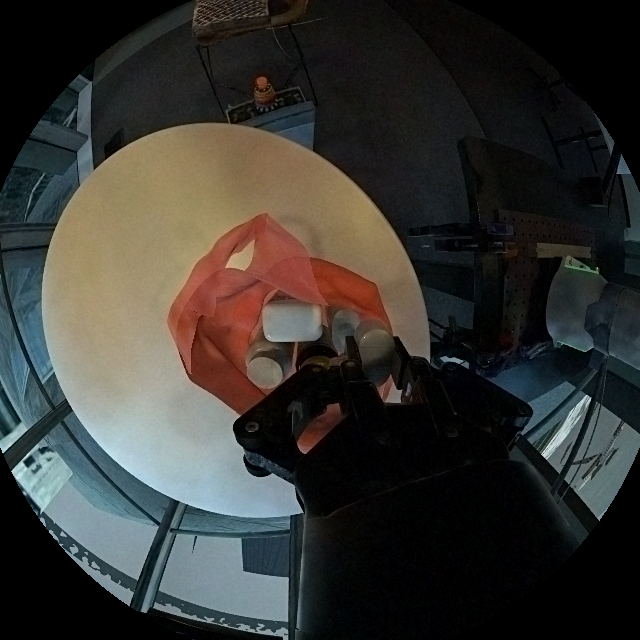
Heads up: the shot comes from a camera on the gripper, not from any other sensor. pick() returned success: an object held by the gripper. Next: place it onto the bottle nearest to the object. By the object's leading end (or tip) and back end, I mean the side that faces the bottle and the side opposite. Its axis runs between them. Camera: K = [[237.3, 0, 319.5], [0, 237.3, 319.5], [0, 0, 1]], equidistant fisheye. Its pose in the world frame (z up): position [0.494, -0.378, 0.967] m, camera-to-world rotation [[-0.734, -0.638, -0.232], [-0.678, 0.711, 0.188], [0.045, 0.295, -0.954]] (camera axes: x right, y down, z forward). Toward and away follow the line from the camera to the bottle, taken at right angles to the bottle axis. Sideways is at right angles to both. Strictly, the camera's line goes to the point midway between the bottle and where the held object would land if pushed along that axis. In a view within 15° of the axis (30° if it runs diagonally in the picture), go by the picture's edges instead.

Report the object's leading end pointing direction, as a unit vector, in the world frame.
[-0.02, -0.09, -1.00]
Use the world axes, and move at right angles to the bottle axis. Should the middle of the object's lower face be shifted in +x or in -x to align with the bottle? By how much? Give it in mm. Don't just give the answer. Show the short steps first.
Move right ≈ -11.5 mm, along [-0.33, -0.94, 0.00]
Move away from the camera ≈ 2.8 mm, along [-0.94, 0.33, 0.00]
x: -11.5 × -0.33 + 2.8 × -0.94 = 1.2 mm
Answer: +x, 1.2 mm
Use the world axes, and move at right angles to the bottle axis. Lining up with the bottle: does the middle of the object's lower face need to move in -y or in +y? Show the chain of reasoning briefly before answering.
Move right ≈ -11.5 mm, along [-0.33, -0.94, 0.00]
Move away from the camera ≈ 2.8 mm, along [-0.94, 0.33, 0.00]
y: -11.5 × -0.94 + 2.8 × 0.33 = 11.7 mm
Answer: +y
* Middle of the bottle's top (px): (348, 337)
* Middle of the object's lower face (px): (370, 347)
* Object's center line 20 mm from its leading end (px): (374, 361)
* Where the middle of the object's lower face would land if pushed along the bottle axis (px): (358, 328)
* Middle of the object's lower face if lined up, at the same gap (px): (357, 357)
